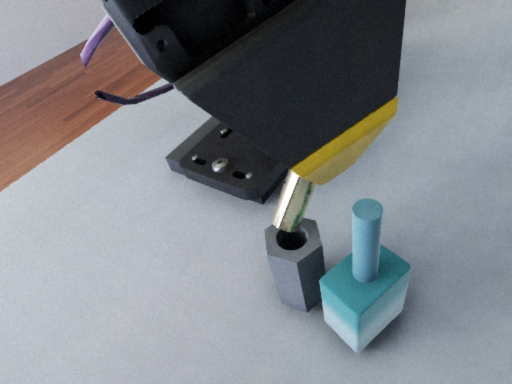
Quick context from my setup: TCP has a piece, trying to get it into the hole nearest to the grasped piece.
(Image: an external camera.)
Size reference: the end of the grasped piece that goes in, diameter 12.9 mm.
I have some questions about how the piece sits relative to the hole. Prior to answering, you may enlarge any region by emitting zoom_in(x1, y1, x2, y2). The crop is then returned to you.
zoom_in(210, 150, 330, 270)
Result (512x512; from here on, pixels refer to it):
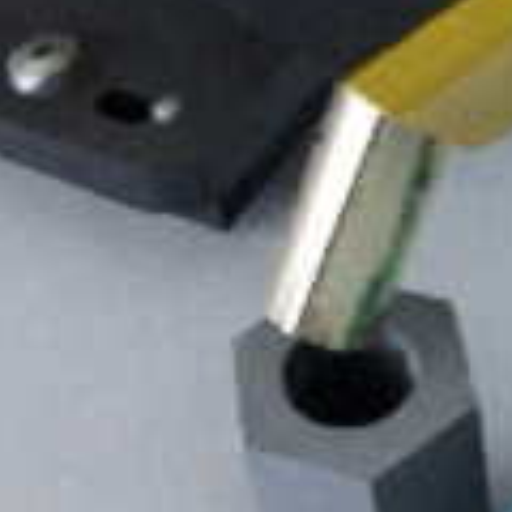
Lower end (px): x=319, y=316
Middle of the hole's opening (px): x=348, y=371
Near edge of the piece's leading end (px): x=337, y=350
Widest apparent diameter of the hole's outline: 137 px
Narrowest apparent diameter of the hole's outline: 109 px
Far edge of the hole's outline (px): x=337, y=319
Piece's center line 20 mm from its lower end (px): x=389, y=138
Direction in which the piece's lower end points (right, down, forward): [-0.30, 0.88, 0.37]
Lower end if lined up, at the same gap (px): x=341, y=334
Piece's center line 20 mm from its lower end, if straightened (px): x=288, y=177
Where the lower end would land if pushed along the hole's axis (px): x=327, y=353

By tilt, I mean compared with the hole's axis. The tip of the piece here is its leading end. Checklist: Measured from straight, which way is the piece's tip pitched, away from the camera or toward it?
The tip is pitched 21° toward the camera.

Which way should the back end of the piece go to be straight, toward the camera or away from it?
Toward the camera, by 21°.

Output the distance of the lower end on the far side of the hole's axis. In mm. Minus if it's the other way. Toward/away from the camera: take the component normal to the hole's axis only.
2.8

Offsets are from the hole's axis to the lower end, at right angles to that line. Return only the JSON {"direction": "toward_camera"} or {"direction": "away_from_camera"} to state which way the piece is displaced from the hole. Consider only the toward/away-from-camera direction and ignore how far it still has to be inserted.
{"direction": "away_from_camera"}

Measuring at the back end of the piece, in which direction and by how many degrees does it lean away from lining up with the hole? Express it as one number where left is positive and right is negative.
-30°

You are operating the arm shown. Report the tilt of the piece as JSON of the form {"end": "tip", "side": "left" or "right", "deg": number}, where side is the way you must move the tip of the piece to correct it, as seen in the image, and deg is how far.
{"end": "tip", "side": "right", "deg": 30}
